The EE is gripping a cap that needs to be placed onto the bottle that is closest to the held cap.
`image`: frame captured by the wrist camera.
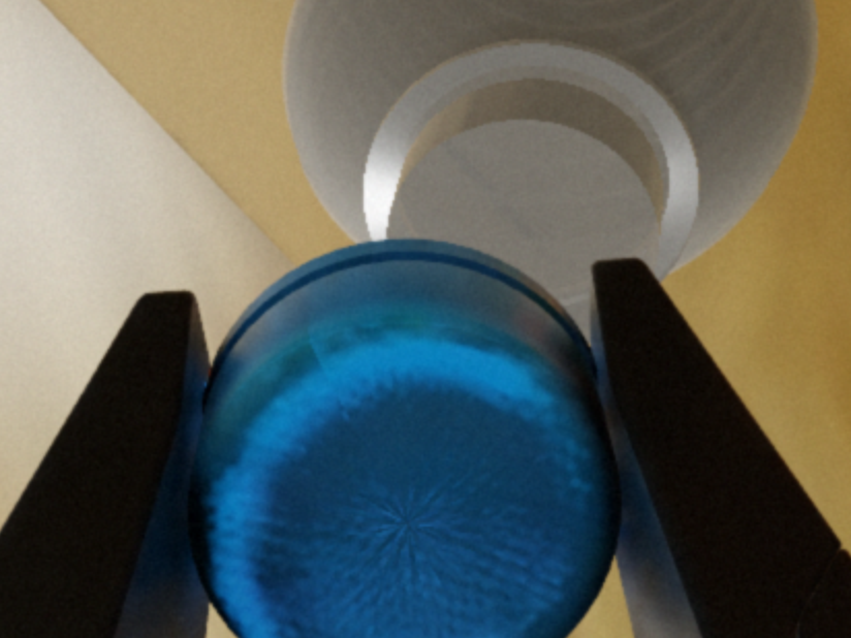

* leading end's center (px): [405, 432]
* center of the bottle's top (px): [522, 243]
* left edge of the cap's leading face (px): [198, 422]
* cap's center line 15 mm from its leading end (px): [408, 516]
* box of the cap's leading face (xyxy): [198, 238, 607, 613]
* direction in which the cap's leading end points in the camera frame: [-0.08, -0.29, 0.95]
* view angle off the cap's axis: 23.6 deg
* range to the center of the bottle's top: 19.8 cm

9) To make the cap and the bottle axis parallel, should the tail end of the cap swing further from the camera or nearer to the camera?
further

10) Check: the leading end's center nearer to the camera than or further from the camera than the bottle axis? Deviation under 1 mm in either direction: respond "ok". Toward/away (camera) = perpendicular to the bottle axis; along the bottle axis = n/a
nearer

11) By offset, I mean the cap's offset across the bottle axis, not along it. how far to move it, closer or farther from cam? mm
farther, 2.6 mm

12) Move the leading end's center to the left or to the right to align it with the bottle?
right
